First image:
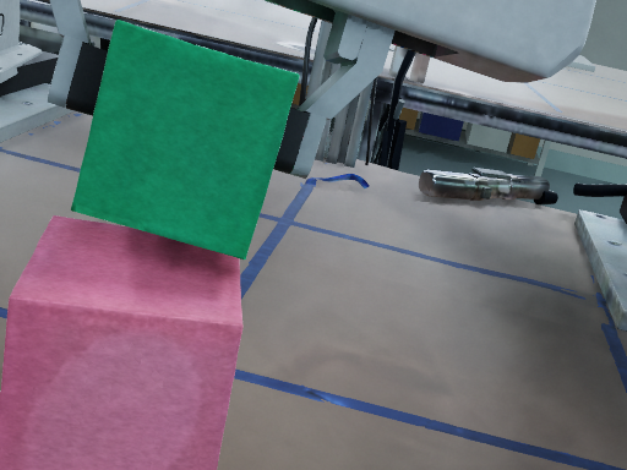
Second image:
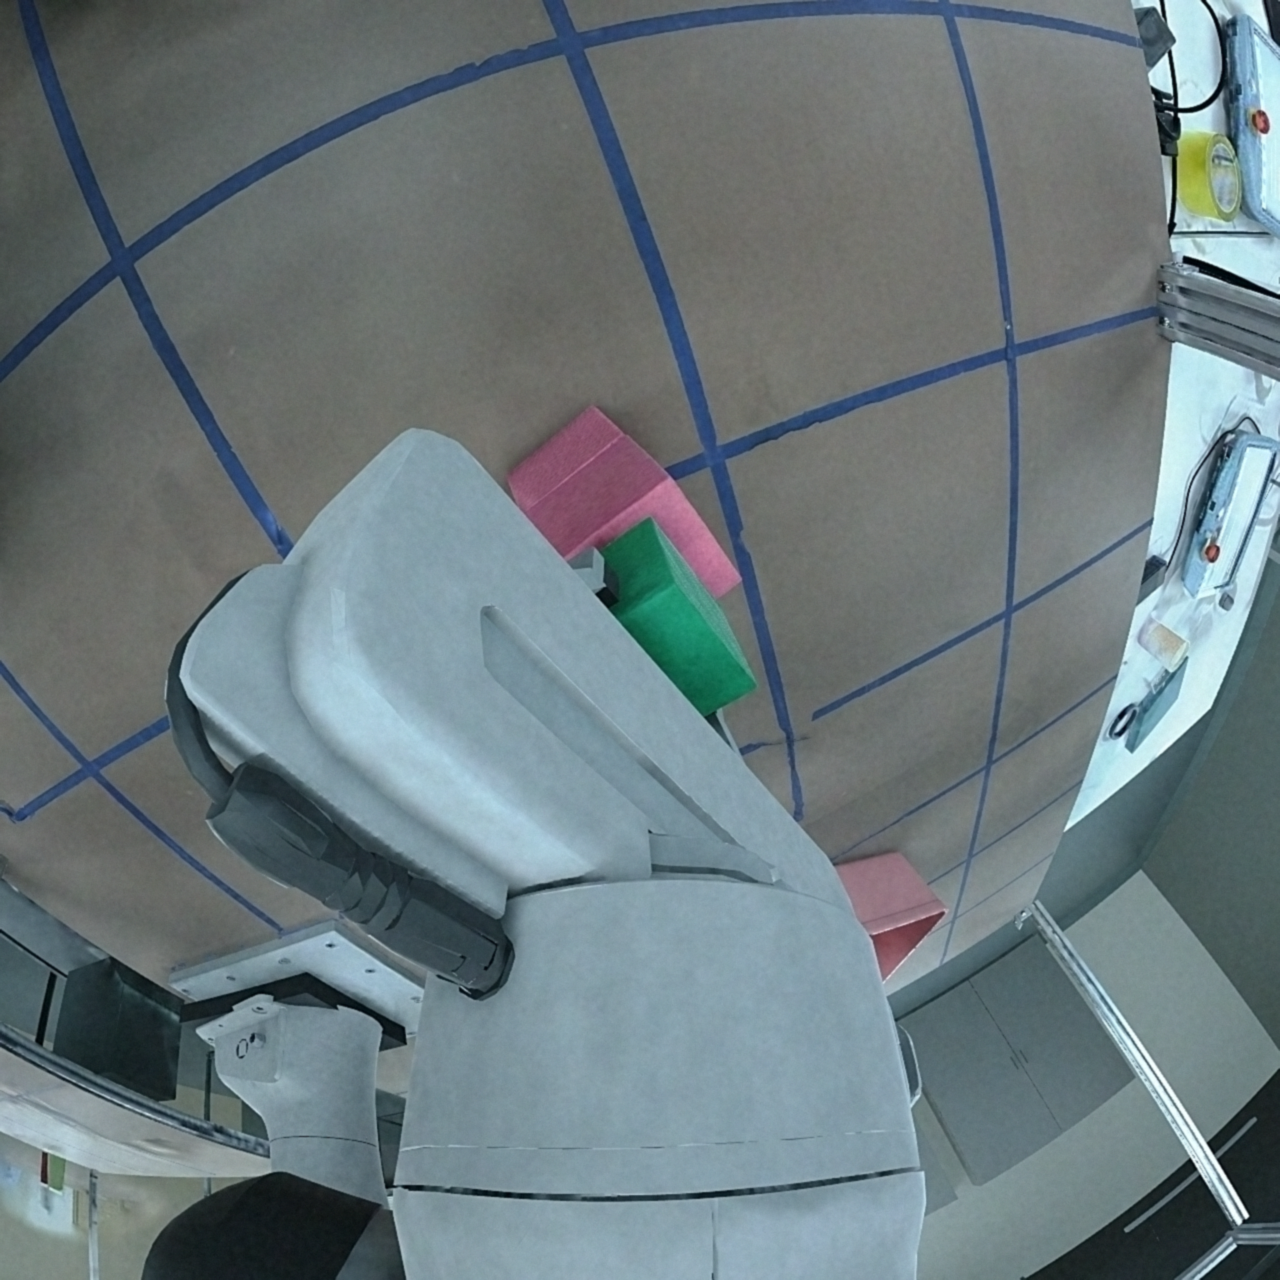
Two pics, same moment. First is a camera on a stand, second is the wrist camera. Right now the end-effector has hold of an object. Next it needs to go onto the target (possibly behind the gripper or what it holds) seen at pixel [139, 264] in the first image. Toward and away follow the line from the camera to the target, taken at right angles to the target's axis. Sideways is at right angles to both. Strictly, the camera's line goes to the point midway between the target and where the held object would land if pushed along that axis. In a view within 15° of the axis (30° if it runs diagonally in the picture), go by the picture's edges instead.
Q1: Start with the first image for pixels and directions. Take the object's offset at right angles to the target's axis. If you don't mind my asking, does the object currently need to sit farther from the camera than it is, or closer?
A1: closer

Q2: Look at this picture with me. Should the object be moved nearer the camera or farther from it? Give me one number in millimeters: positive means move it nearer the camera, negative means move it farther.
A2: +10.1 mm

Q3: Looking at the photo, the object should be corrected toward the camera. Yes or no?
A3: Yes

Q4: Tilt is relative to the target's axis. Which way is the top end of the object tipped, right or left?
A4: It's tipped right.

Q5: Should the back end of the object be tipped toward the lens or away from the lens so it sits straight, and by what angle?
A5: Toward the lens, 7°

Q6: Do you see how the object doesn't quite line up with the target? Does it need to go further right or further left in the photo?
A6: It needs to go further left.
